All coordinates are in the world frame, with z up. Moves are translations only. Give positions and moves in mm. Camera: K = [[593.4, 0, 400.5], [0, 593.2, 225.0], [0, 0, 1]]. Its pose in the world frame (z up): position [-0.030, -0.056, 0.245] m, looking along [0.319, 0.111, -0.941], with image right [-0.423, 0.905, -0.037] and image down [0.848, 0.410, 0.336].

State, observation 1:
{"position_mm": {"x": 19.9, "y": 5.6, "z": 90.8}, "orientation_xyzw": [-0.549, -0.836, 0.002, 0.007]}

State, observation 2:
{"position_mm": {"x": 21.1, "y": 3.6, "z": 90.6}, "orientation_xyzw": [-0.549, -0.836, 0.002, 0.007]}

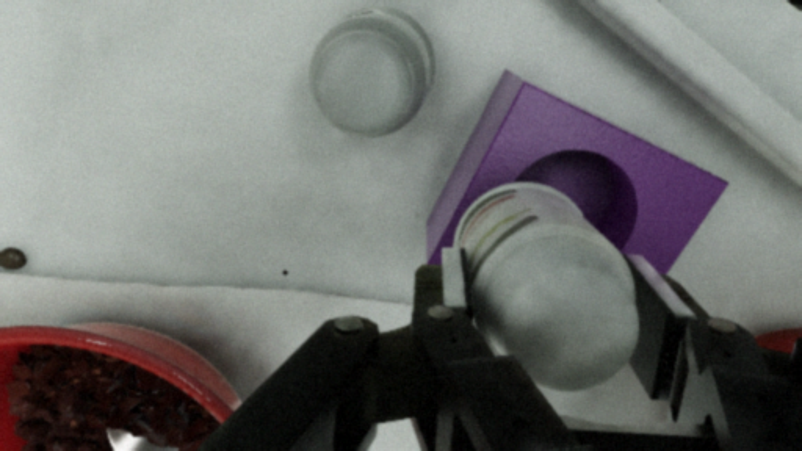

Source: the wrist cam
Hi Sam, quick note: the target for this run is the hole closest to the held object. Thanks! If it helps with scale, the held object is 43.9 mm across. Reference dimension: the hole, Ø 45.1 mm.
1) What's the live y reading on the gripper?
3.6 mm
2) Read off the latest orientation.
[-0.549, -0.836, 0.002, 0.007]
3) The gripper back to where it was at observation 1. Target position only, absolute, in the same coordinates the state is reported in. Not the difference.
{"x": 19.9, "y": 5.6, "z": 90.8}
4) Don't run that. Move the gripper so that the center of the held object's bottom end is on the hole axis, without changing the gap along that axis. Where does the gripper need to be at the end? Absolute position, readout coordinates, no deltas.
{"x": 6.8, "y": 16.4, "z": 90.6}
